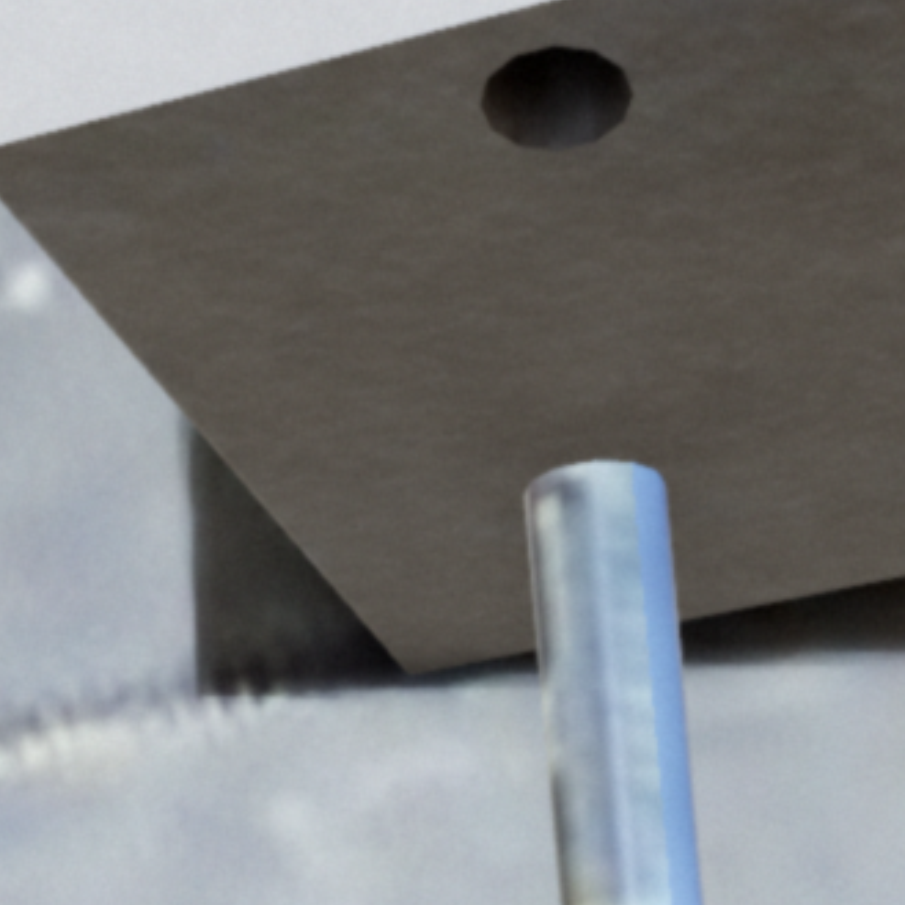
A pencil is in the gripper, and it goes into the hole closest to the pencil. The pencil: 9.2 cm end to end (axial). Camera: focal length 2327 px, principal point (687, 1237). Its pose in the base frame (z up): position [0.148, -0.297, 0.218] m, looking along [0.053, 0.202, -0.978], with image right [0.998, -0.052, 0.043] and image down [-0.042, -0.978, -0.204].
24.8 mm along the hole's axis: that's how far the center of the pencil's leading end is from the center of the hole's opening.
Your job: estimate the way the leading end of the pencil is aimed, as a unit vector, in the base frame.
[-0.04, 0.99, 0.13]

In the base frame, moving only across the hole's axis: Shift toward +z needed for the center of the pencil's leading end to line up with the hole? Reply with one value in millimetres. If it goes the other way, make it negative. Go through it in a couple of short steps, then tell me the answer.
Move to the right ≈ 0.0 mm, along [1.00, 0.04, 0.05]
Move further from the camera ≈ -1.8 mm, along [0.05, 0.00, -1.00]
z: 0.0 × 0.05 + -1.8 × -1.0 = 1.8 mm
=> 1.8

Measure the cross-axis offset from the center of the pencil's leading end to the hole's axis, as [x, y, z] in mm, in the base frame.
[-0.1, 0.0, 1.8]

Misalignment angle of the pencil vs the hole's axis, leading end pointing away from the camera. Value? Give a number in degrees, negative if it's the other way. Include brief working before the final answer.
If it were straight, the pencil would be seen about 61° from end-on
It's seen about 68° from end-on
Its back end leans 68 - 61 = 7° further from the camera, so its leading end points nearer to the camera
=> -7
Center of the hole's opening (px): (556, 100)
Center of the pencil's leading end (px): (594, 489)
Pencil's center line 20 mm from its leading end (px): (624, 822)
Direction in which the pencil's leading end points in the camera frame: [-0.09, -0.99, 0.07]
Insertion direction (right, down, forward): [-0.10, -0.98, 0.20]
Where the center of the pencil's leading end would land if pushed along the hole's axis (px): (559, 119)
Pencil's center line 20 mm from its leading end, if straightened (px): (625, 807)
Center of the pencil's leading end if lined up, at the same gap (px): (592, 474)
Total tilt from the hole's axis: 8°
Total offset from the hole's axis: 1.8 mm
